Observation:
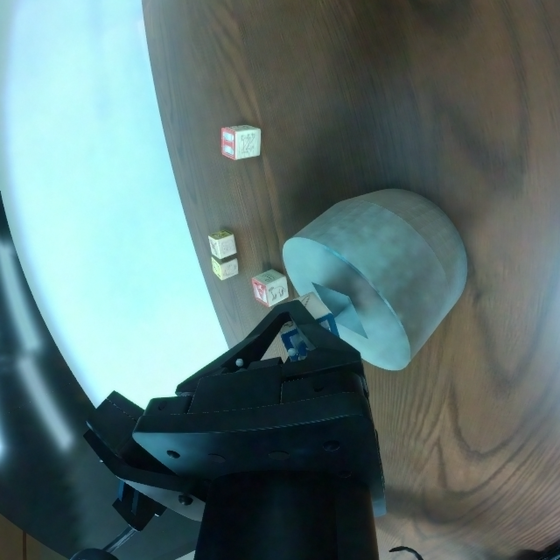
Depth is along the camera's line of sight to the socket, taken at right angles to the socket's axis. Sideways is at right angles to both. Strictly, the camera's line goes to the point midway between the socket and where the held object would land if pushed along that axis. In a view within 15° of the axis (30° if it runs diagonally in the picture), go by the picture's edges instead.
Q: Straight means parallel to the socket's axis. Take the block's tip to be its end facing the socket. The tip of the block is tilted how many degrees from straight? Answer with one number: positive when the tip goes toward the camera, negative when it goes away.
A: +7°

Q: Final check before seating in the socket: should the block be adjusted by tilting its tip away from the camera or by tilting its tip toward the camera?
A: It should be adjusted by tilting its tip 7° away from the camera.

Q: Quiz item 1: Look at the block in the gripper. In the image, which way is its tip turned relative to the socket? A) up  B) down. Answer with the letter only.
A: B
